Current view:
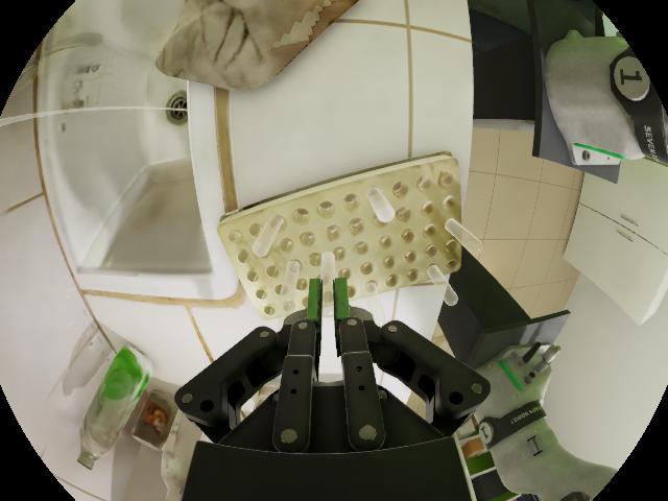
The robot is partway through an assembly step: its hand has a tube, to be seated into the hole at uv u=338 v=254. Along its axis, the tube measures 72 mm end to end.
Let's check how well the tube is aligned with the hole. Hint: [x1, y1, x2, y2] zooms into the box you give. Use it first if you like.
[280, 210, 390, 320]
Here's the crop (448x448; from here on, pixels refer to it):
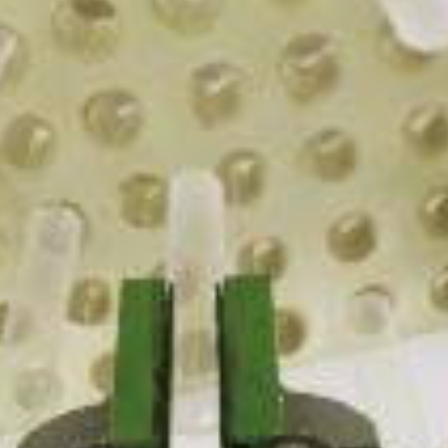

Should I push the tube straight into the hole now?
No. Shift the tube 9 mm to the right and 4 mm away from the viewer. Then push it straight in.
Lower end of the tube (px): (196, 193)
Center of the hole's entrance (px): (238, 181)
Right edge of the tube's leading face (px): (223, 192)
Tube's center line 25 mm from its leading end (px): (196, 256)
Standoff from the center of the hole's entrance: 11 mm
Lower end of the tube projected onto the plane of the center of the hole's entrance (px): (195, 168)
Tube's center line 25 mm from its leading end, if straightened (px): (196, 258)
